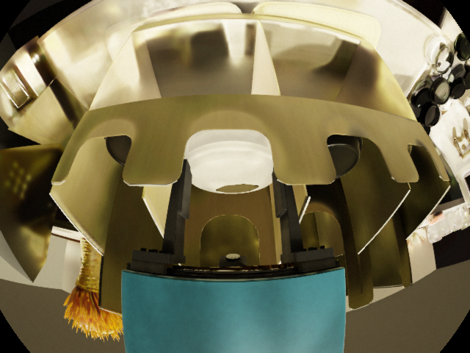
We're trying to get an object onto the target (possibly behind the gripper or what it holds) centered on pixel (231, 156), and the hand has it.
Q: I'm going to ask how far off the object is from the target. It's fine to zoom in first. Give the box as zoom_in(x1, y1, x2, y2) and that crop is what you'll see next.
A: zoom_in(180, 60, 340, 220)
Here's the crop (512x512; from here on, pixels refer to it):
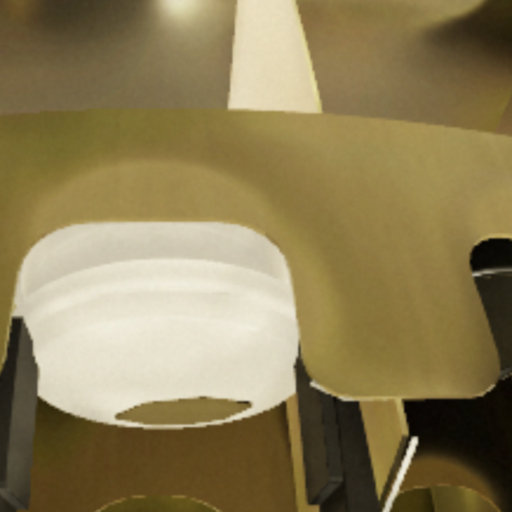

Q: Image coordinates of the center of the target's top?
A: (164, 307)

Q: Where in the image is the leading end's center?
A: (165, 346)

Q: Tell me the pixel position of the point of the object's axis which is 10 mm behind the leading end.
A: (166, 379)

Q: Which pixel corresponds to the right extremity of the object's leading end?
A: (320, 346)

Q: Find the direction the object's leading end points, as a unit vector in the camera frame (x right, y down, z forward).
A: [-0.02, -0.92, 0.39]

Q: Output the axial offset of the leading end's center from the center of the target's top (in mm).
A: 12 mm

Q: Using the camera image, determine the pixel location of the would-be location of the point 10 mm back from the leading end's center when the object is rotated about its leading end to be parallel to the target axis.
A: (166, 377)

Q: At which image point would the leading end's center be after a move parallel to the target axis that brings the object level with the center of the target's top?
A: (165, 313)

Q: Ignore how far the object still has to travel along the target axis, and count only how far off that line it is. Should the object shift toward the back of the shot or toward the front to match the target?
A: Toward the front

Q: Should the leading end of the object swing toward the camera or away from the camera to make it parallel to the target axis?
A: away

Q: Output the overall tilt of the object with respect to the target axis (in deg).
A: 7°

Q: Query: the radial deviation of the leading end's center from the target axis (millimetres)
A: 3 mm
